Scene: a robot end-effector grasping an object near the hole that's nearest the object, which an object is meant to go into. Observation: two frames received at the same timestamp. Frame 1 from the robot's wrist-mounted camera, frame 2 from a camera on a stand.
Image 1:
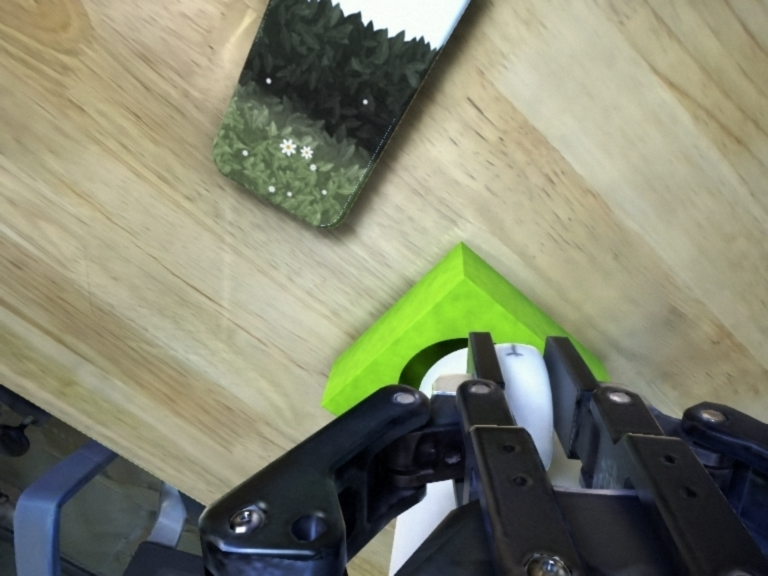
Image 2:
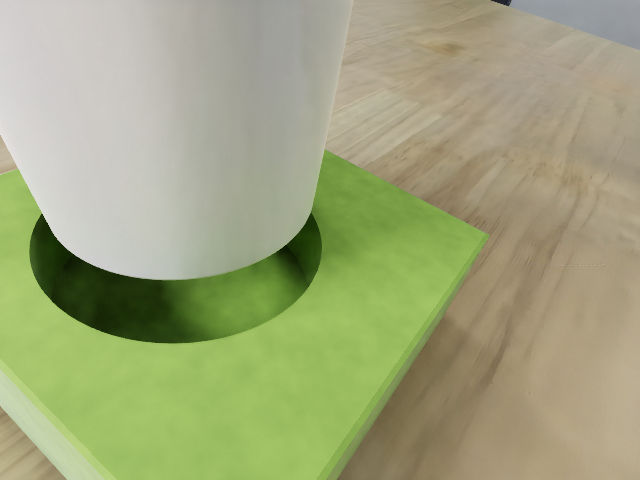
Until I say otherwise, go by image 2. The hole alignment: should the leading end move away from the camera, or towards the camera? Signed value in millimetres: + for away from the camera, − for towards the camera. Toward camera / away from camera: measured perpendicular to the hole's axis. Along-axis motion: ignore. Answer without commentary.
-9.3

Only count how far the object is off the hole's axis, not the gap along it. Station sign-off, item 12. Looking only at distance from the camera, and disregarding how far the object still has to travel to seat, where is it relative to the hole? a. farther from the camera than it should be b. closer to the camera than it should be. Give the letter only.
a

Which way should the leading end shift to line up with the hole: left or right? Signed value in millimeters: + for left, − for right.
+0.5

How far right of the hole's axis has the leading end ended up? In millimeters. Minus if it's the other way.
+0.5

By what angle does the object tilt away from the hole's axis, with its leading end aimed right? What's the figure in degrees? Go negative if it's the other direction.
+5

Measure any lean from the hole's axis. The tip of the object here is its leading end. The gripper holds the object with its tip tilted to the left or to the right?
The tip is tilted to the right.
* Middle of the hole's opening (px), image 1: [464, 393]
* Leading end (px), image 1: [482, 399]
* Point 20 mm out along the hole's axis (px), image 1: [465, 419]
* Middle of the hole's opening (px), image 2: [188, 229]
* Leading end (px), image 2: [189, 192]
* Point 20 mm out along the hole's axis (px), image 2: [186, 166]
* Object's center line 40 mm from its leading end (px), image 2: [171, 41]
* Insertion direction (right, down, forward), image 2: [-0.18, 0.74, 0.65]
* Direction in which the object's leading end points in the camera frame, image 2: [-0.10, 0.75, 0.66]
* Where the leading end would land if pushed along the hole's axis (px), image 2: [189, 207]
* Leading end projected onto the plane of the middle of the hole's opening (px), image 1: [481, 393]
